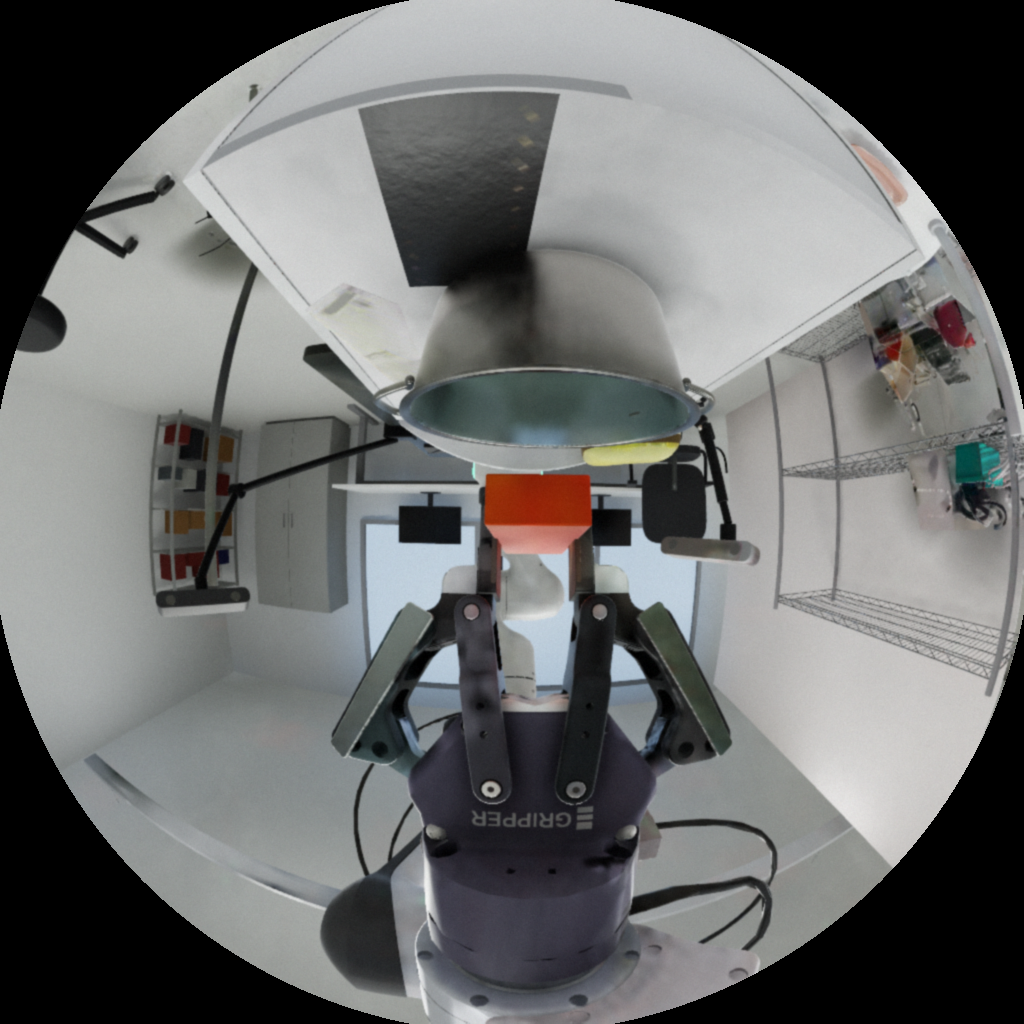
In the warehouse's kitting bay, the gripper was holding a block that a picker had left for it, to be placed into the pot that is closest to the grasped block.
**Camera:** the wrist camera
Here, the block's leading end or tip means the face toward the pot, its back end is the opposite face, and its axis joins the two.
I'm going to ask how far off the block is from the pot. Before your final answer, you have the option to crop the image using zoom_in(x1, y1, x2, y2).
zoom_in(230, 170, 810, 750)
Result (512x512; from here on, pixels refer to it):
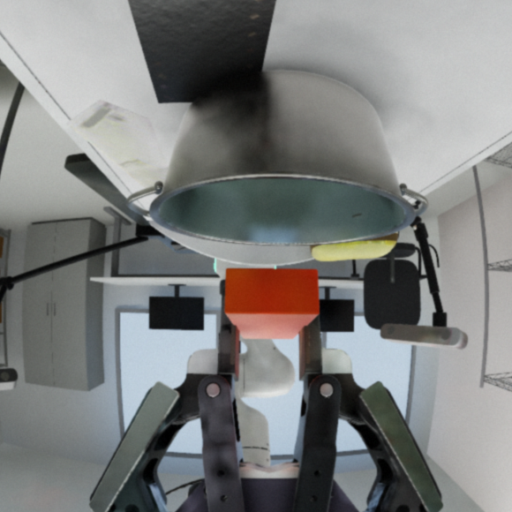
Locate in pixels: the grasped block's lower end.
(269, 297)
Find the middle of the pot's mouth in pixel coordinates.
(281, 222)
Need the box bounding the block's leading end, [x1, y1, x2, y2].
[225, 267, 318, 314]
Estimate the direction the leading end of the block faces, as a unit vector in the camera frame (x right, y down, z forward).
[0.02, -0.98, 0.20]
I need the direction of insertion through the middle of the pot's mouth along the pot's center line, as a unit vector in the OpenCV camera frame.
[0.02, -1.00, 0.01]
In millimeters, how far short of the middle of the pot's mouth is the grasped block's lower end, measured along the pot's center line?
36.4 mm
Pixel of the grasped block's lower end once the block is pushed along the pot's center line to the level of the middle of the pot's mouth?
(270, 218)
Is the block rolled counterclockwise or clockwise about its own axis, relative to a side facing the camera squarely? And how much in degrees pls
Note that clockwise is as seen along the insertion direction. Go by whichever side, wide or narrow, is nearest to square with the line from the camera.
Clockwise, 1 degree
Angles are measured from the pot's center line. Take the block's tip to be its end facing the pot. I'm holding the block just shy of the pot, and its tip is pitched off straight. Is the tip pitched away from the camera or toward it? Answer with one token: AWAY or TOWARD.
AWAY
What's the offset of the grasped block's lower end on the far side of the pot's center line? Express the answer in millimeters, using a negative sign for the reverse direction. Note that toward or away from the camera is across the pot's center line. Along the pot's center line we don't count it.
-7.0
